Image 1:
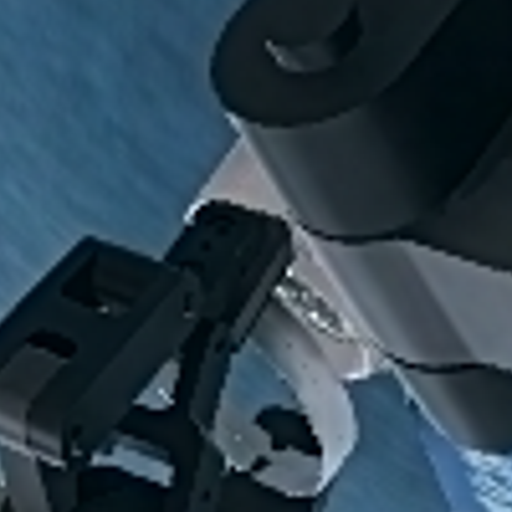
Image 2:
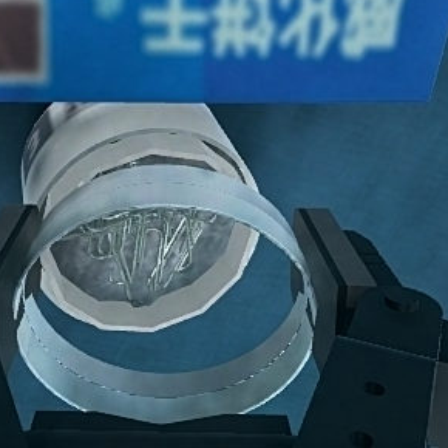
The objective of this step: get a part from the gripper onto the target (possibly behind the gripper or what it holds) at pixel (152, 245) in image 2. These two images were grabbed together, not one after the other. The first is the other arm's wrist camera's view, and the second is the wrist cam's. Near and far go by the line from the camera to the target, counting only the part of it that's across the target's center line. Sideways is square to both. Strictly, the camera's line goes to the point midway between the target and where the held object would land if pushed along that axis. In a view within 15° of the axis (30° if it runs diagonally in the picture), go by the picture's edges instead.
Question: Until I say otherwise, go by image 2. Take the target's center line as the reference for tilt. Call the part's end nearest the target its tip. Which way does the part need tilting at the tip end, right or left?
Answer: Left
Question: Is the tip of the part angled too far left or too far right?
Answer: Too far right
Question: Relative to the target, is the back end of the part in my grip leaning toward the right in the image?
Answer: No
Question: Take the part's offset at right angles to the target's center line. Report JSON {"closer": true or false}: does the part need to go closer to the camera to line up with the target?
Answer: {"closer": false}
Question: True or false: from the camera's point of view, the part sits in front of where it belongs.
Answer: True
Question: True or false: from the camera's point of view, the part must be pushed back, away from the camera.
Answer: True
